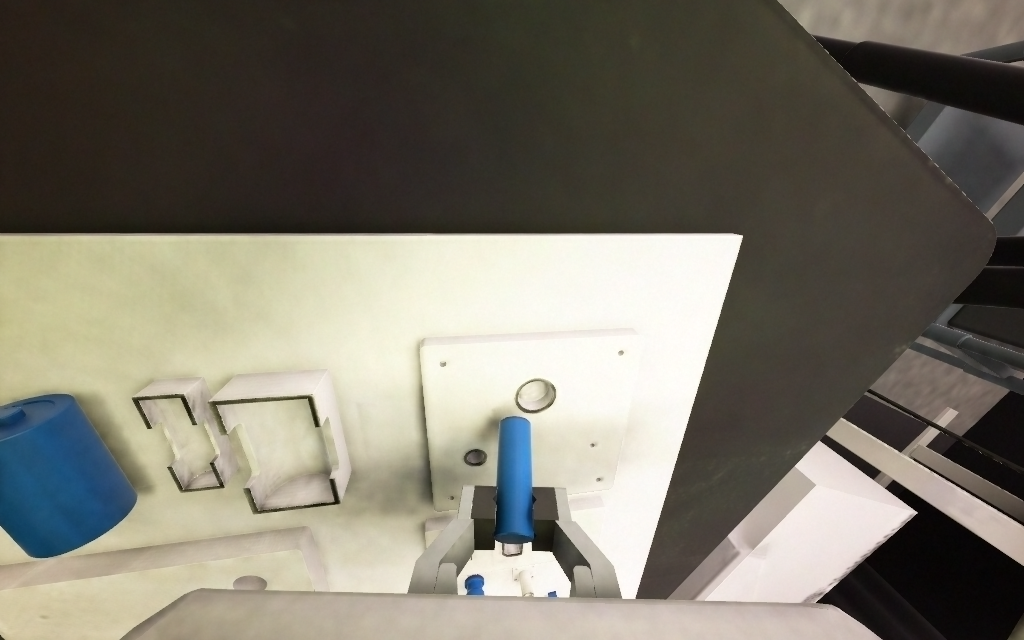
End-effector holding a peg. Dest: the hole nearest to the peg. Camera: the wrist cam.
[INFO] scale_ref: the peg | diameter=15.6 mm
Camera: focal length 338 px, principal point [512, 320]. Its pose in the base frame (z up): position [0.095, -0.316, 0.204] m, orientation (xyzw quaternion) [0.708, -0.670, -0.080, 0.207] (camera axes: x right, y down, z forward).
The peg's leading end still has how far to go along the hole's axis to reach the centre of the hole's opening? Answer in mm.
11 mm
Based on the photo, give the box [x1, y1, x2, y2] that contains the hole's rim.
[518, 381, 552, 410]
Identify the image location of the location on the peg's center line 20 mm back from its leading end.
[514, 464]
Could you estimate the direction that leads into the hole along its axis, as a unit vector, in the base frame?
[0.00, 0.00, -1.00]
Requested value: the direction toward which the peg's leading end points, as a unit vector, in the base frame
[0.36, -0.14, -0.92]
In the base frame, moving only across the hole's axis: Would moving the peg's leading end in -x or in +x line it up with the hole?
+x
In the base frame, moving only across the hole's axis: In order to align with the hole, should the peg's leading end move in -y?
yes
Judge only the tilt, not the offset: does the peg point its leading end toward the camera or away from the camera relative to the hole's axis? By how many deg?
17.3° toward
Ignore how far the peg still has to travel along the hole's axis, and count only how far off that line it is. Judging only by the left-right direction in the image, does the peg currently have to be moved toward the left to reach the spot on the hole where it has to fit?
No
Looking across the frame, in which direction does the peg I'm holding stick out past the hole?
To the left.
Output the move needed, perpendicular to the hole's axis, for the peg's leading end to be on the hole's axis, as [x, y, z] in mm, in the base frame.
[7.9, -12.1, 0.0]
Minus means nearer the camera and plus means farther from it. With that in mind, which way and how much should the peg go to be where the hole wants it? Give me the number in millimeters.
-3 mm
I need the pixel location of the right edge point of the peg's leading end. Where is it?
[530, 422]
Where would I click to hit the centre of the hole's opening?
[535, 396]
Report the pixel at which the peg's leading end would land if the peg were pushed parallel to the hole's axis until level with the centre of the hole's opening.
[511, 409]
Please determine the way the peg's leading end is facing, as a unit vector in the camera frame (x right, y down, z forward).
[0.02, -0.69, 0.72]
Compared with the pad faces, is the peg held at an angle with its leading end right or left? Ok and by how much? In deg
0.0°
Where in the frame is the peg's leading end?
[514, 423]
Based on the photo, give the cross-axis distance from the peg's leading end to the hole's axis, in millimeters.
14
